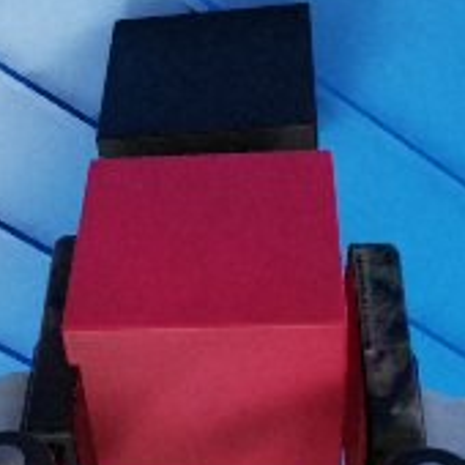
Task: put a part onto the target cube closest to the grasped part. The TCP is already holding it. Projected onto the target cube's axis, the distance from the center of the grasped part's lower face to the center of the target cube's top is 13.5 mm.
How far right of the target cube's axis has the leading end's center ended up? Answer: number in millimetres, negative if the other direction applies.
0.3
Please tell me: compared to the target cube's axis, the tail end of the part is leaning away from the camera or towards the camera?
towards
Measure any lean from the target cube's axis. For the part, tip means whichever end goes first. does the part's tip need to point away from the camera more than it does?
no
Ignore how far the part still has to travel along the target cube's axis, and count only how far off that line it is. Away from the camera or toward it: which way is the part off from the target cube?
toward
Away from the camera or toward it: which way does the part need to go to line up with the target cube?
away
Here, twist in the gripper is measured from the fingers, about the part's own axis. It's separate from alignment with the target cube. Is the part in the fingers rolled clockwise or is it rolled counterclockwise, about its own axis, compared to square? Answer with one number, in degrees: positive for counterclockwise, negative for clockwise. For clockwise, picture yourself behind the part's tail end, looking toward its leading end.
1
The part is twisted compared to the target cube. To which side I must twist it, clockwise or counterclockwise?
Counterclockwise
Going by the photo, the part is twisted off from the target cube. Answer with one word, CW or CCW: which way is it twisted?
CW
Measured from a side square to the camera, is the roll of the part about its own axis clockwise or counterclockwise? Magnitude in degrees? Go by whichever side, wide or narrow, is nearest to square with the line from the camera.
5 degrees counterclockwise
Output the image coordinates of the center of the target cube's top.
(215, 214)
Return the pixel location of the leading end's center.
(215, 244)
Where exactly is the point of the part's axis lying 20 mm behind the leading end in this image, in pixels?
(212, 336)
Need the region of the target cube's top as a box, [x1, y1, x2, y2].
[93, 121, 325, 292]
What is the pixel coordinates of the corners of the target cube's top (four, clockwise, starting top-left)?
(93, 138), (318, 121), (325, 282), (127, 292)
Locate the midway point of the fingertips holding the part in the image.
(213, 279)
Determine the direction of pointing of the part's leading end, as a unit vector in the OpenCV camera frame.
[0.08, -0.69, 0.72]
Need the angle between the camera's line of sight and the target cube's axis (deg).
42
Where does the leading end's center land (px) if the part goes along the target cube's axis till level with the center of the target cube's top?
(217, 187)
